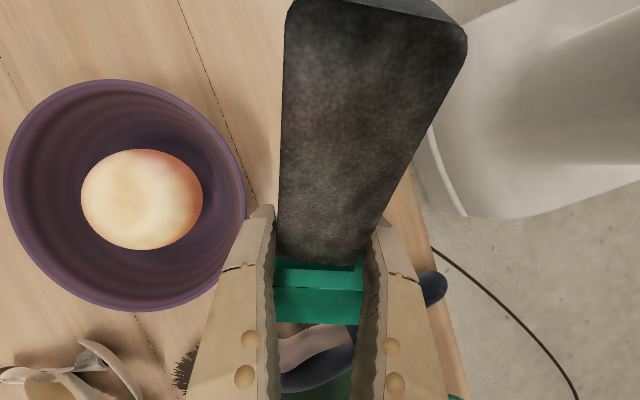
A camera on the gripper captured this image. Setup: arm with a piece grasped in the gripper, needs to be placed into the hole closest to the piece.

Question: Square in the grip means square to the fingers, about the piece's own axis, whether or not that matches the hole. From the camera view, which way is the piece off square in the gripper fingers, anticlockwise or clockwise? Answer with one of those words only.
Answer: clockwise
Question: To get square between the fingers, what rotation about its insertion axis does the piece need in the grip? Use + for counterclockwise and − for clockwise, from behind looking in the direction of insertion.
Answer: 2°
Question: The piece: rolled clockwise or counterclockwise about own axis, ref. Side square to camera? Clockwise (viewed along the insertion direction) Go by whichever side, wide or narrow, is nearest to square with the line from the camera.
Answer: Counterclockwise
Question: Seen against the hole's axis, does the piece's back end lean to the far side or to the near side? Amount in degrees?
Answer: 10 degrees to the near side
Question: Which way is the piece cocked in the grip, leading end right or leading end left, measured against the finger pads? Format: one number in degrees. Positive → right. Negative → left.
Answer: -5
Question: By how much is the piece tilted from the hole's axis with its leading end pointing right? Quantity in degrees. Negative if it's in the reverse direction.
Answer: -5
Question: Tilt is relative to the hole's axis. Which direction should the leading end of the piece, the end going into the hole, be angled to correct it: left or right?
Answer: right
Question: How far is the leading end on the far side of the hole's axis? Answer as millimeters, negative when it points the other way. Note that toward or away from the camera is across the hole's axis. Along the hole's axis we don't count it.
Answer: 2
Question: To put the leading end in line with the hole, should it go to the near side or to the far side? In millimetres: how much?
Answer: 2 mm to the near side
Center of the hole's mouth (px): x=314, y=248
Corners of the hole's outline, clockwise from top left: x=279, y=228, x=350, y=232, x=355, y=271, x=272, y=268
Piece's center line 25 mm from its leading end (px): x=321, y=219
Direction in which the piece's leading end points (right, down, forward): [-0.15, 0.65, 0.75]
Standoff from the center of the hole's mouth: 4 mm
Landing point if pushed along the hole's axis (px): x=315, y=246
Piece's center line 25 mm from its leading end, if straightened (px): x=318, y=213
